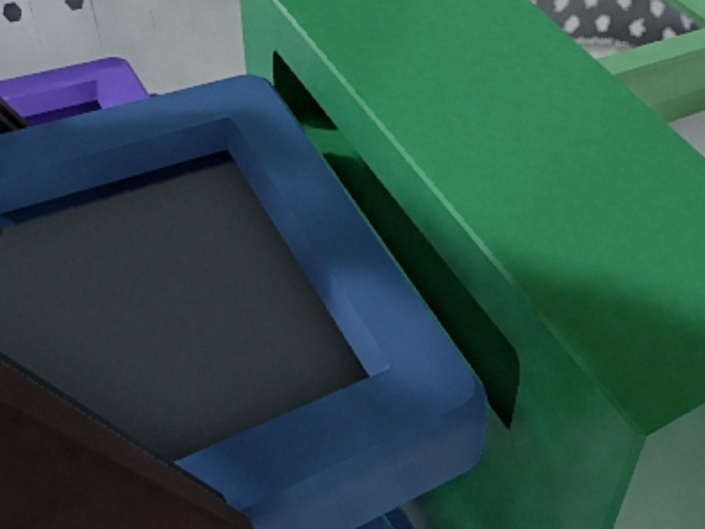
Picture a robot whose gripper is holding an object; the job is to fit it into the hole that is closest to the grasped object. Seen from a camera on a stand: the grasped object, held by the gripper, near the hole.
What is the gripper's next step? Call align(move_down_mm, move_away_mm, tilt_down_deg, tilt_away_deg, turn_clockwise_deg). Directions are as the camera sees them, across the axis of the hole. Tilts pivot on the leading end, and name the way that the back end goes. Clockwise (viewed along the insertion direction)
align(-2.5, 1.2, 1, -1, -2)
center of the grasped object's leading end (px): (366,241)
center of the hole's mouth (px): (378,219)
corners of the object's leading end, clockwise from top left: (265,63), (501,395), (488,457), (269,131)
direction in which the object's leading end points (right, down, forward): [0.81, -0.31, 0.50]
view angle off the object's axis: 72°
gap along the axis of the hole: 3.4 mm
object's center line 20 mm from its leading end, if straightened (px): (230,292)
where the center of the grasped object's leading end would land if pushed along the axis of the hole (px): (387,234)
